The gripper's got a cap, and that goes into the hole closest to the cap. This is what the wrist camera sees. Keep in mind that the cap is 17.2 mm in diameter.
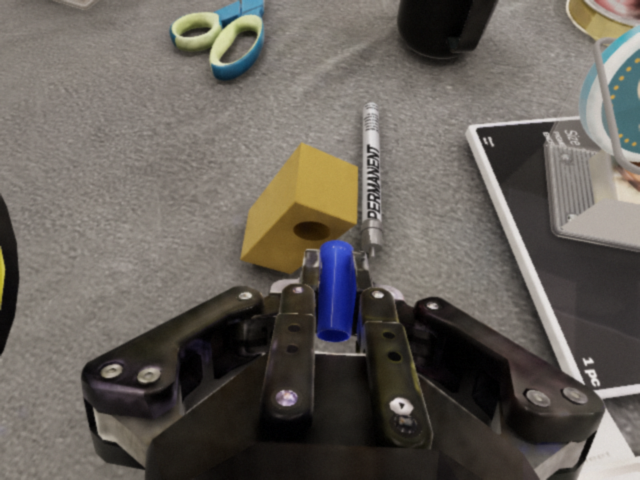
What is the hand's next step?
Tilt the cap's rear end 6.3° to the far side, pivoting on its leading end. Shift the cap 13.0 mm left. Then guide it straight in.
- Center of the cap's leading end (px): (336, 249)
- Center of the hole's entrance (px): (312, 231)
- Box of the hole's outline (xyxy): [293, 221, 331, 240]
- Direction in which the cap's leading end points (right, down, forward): [0.06, -0.81, 0.58]

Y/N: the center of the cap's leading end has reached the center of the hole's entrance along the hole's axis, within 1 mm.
No
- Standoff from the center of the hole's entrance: 9.6 mm
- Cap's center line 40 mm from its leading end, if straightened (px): (333, 327)
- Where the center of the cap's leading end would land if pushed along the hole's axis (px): (337, 232)
